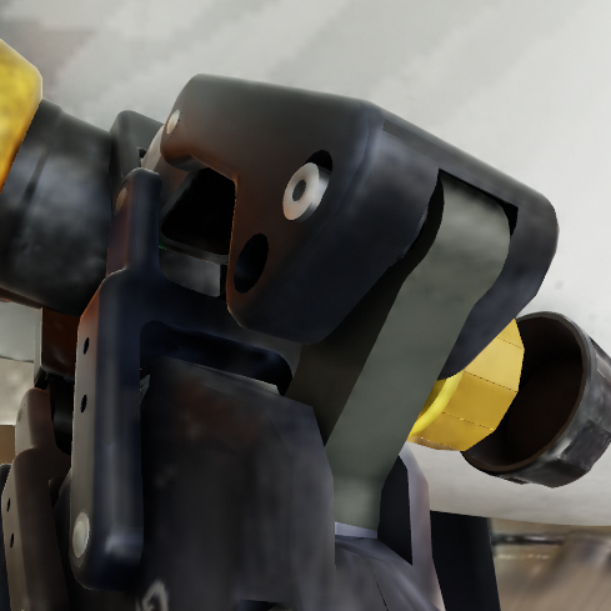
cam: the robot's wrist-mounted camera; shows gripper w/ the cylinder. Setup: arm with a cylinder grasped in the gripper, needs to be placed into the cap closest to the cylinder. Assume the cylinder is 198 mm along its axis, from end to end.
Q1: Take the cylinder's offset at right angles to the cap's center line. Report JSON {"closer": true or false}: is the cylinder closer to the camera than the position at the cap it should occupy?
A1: {"closer": false}

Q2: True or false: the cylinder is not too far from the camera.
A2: False

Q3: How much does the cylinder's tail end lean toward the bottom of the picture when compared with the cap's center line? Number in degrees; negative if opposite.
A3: 7
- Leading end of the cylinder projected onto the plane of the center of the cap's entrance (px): [494, 393]

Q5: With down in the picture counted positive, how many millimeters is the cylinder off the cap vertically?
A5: 4.3 mm

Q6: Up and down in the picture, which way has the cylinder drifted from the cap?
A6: Down
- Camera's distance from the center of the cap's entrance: 21.2 cm

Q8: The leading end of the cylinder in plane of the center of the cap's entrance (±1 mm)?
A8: No
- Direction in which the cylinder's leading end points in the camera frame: [0.84, 0.36, 0.41]
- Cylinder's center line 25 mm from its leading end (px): [399, 350]
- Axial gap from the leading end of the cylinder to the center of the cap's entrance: 13.6 mm
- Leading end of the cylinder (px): [464, 375]
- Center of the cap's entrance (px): [516, 389]
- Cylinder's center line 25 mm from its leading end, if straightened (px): [404, 339]
